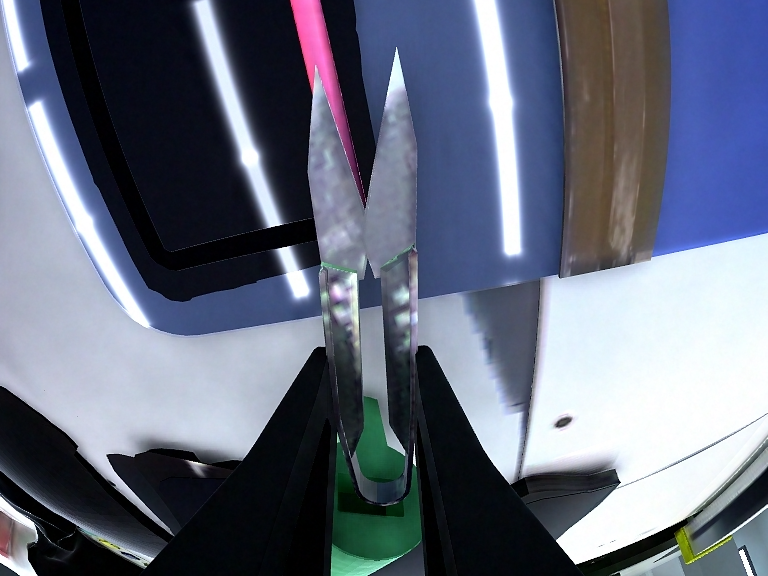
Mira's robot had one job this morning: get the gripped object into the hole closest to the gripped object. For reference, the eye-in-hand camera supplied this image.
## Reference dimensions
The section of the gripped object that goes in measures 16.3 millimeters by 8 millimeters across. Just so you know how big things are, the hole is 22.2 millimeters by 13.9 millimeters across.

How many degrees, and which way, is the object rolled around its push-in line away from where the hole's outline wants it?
4° clockwise.

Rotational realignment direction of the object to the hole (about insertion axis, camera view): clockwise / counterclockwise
counterclockwise

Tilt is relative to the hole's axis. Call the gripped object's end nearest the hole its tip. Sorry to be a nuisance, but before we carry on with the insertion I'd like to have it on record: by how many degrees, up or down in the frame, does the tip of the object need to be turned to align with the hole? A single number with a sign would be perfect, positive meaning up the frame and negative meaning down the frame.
+12°

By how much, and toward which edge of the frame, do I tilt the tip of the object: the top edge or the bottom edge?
12° toward the top edge

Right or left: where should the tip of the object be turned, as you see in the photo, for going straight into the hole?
left

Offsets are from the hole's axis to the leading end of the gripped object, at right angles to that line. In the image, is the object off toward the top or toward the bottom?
Bottom

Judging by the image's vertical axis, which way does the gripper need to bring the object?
Up

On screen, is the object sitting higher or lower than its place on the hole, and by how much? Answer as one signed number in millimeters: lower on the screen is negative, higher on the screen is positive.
-5 mm
